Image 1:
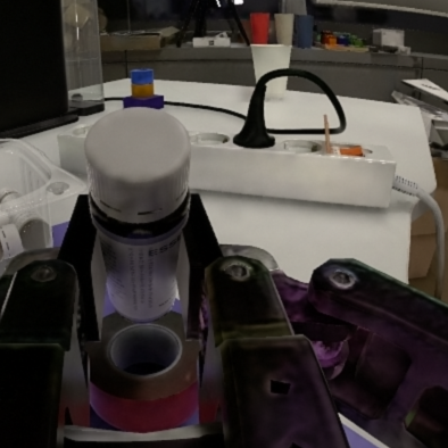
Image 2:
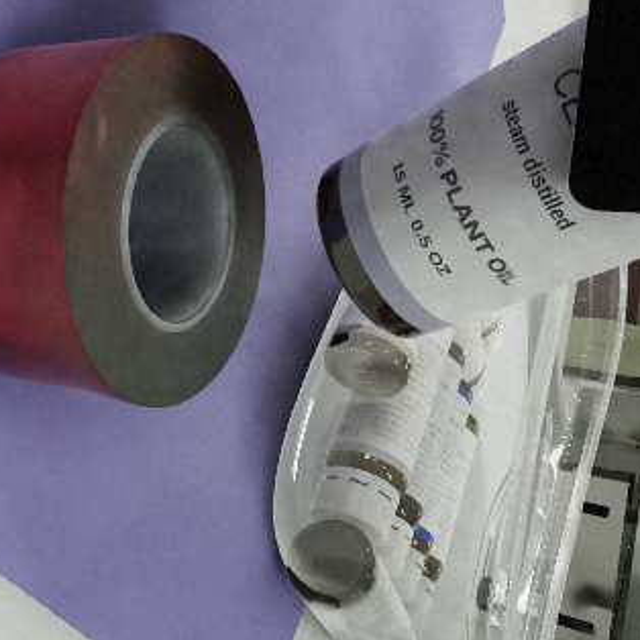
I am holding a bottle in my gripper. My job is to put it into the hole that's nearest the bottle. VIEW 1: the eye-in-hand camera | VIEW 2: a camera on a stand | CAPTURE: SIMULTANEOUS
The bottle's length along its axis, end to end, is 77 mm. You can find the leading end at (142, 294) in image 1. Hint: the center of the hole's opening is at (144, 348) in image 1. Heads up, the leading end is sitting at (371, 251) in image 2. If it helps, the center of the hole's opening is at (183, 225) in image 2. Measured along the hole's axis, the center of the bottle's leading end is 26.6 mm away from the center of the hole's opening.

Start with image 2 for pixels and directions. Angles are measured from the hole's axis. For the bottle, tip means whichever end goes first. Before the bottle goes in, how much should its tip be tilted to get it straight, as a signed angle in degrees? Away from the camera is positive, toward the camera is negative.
-10°
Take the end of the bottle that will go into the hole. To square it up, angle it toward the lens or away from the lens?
Toward the lens
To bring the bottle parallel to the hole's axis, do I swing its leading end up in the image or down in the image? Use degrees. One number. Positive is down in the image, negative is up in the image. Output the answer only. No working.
-26
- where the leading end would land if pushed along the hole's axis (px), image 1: (145, 344)
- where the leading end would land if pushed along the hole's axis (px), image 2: (184, 241)
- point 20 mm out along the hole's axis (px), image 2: (319, 230)
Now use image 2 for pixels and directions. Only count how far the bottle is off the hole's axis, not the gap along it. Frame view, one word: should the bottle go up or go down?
up
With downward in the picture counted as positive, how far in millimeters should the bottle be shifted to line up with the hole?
-2.3 mm
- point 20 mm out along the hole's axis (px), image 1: (143, 312)
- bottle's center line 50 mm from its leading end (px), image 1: (140, 217)
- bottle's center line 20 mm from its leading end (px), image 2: (537, 174)
